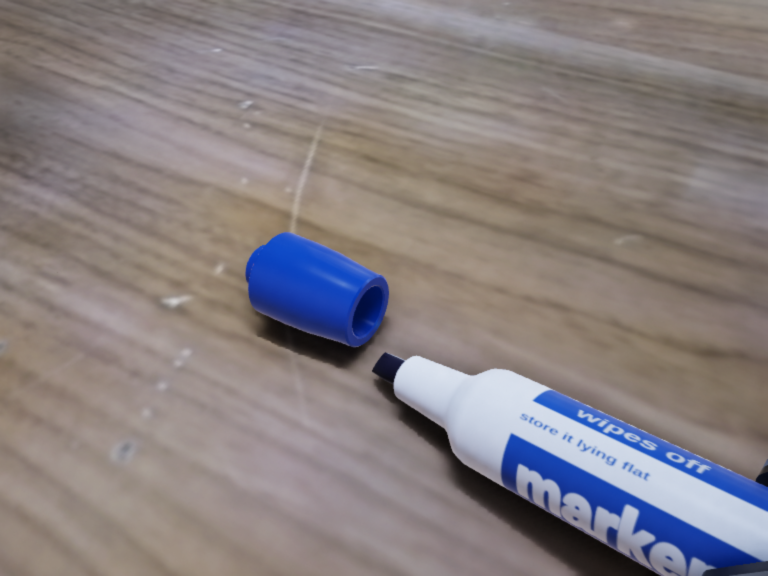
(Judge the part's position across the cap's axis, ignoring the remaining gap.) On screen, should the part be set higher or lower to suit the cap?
higher

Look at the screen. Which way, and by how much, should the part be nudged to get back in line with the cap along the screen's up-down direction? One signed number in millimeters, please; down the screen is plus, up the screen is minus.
-9.0 mm

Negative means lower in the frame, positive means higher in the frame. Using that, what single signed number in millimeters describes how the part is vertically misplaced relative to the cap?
-9.0 mm

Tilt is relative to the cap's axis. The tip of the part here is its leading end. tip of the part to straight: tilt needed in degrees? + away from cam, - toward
-11°

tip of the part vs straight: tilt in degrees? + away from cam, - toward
+11°
